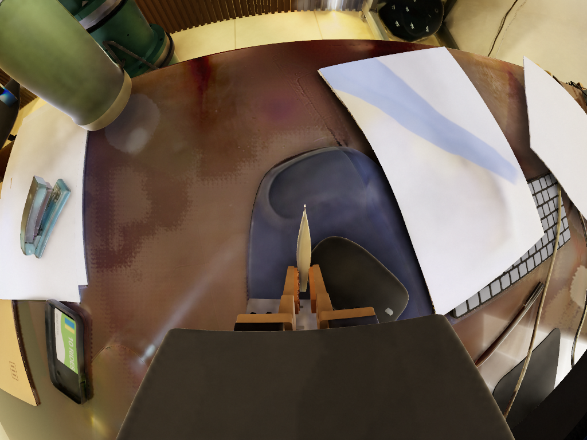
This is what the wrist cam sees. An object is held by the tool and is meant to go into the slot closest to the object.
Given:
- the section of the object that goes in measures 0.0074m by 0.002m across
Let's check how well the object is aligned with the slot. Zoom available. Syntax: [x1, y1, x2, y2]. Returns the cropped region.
[250, 220, 350, 320]
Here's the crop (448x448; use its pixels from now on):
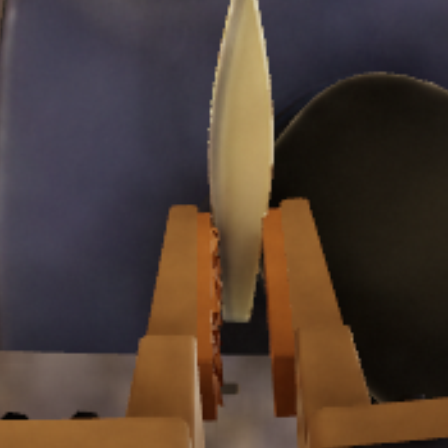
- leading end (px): (236, 318)
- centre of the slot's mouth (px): (214, 388)
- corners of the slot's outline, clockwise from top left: (189, 382), (240, 382), (240, 394), (189, 394)
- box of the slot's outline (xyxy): [189, 382, 240, 394]
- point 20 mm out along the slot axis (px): (215, 295)
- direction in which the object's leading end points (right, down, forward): [0.00, 0.89, 0.45]
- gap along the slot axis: 13.8 mm
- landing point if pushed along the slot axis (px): (234, 381)
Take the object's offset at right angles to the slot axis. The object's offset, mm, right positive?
3.4 mm
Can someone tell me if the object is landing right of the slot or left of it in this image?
It's landing right of it.
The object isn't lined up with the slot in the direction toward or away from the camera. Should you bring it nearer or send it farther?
Nearer
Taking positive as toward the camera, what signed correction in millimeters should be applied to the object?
+2.1 mm
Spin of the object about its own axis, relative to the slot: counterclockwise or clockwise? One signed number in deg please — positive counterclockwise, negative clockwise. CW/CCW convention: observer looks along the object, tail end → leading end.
-1
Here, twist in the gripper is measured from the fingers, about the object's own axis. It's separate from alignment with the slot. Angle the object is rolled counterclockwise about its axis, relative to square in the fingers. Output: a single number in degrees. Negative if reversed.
-1
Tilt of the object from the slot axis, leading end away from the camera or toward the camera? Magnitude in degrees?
away, 6°
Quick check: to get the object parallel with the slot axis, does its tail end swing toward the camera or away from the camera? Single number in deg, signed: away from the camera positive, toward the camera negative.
6
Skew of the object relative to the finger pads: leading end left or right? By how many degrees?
left, 4°
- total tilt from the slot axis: 6°
